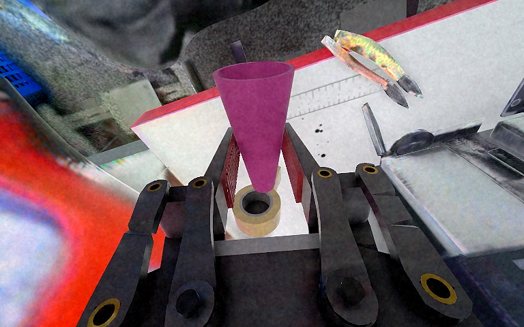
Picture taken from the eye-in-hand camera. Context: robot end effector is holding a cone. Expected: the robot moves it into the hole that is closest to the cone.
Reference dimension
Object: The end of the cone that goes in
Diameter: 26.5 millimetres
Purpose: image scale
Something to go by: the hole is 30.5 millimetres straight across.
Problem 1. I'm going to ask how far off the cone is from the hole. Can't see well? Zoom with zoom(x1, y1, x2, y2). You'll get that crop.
zoom(180, 70, 350, 240)
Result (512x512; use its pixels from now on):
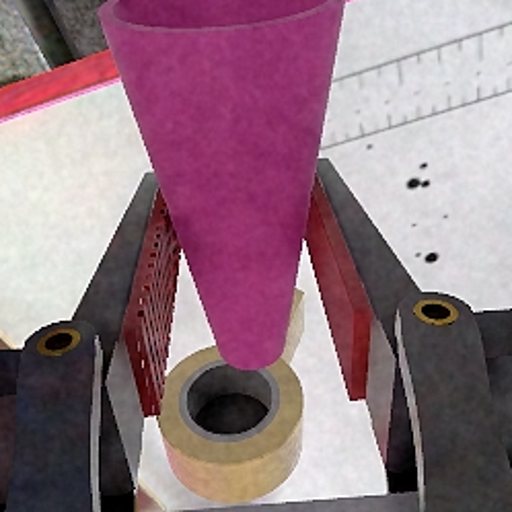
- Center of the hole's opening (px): (229, 397)
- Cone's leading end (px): (251, 344)
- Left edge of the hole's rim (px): (186, 402)
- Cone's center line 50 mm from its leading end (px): (238, 211)
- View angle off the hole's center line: 37 deg
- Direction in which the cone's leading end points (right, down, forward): [0.07, 0.77, 0.63]
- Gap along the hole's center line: 26.8 mm
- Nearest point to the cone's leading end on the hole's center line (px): (222, 346)
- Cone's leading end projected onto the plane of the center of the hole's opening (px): (255, 395)
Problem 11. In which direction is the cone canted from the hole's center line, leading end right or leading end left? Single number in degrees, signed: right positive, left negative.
1
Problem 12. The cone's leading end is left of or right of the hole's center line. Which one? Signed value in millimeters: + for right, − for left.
9.3
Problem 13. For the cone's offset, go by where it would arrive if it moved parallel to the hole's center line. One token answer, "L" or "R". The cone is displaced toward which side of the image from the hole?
R
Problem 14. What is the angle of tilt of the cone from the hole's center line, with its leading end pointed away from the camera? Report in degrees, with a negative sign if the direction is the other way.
-2
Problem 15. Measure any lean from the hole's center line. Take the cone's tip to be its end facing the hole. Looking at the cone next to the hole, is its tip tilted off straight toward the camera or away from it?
Its tip is tilted off toward the camera.
